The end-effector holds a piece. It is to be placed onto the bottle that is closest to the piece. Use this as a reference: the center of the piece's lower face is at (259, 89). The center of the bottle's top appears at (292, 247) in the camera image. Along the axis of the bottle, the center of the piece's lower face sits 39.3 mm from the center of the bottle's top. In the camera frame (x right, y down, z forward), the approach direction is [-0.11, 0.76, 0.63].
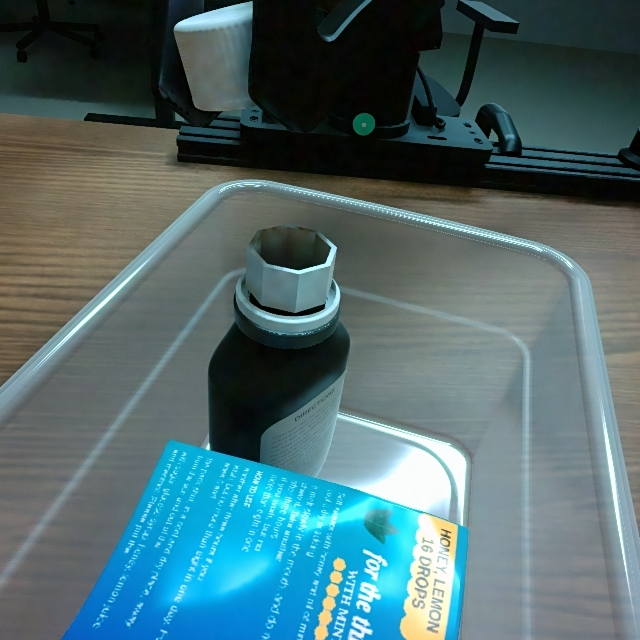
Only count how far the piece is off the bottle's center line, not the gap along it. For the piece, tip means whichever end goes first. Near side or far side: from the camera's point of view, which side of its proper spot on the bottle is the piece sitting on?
Far side

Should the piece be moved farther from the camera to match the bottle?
No

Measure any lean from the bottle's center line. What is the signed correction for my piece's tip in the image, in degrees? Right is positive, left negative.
-16.8°

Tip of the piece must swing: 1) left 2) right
1

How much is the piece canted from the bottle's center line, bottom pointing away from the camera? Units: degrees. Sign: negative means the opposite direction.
-4.6

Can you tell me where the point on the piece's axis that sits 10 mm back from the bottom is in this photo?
(247, 40)

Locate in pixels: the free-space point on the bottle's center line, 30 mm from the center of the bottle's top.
(302, 138)

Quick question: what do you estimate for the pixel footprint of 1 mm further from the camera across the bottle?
2.0

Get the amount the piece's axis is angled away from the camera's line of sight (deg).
78.7

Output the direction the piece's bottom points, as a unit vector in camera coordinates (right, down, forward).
[0.18, 0.80, 0.57]

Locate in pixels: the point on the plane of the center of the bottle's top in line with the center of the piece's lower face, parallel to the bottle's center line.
(253, 241)

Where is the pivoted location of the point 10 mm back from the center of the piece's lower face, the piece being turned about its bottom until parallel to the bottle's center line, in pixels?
(261, 40)

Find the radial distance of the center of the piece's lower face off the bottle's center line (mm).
10.6
